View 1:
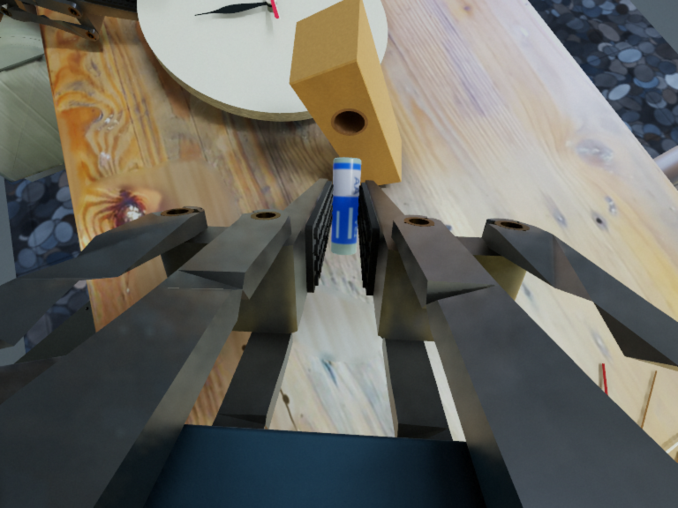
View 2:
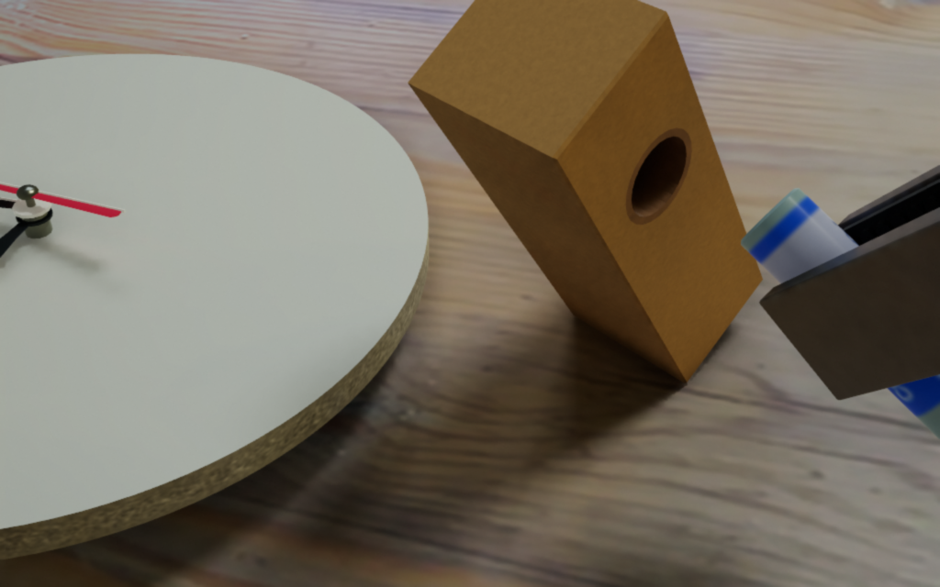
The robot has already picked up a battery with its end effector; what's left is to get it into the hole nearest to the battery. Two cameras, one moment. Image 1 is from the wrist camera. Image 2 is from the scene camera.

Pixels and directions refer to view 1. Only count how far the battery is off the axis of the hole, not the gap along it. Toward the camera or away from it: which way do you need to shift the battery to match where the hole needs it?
Away
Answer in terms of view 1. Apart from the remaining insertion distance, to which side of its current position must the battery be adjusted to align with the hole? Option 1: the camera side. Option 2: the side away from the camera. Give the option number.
2
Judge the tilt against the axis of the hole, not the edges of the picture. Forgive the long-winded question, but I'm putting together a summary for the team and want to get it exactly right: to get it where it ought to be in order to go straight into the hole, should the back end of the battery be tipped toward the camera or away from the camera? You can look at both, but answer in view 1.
Toward
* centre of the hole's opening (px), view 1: [349, 123]
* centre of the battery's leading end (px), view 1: [347, 159]
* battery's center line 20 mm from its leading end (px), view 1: [345, 199]
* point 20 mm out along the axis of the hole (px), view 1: [347, 156]
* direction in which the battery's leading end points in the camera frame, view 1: [0.03, -0.97, -0.25]
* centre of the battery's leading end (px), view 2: [767, 214]
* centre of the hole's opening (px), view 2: [659, 177]
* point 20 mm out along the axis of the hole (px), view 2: [747, 220]
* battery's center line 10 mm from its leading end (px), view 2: [809, 254]
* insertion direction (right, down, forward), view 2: [-0.70, -0.45, 0.55]
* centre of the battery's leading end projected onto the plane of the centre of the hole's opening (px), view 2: [659, 162]
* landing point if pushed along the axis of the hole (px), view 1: [349, 118]
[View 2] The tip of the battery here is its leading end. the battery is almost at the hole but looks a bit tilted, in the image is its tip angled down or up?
its tip is angled up.
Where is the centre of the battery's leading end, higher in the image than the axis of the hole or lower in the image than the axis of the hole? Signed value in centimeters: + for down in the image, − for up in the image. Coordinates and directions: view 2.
-0.25
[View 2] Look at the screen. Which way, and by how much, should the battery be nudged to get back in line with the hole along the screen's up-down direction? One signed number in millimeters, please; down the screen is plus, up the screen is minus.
+2.5 mm
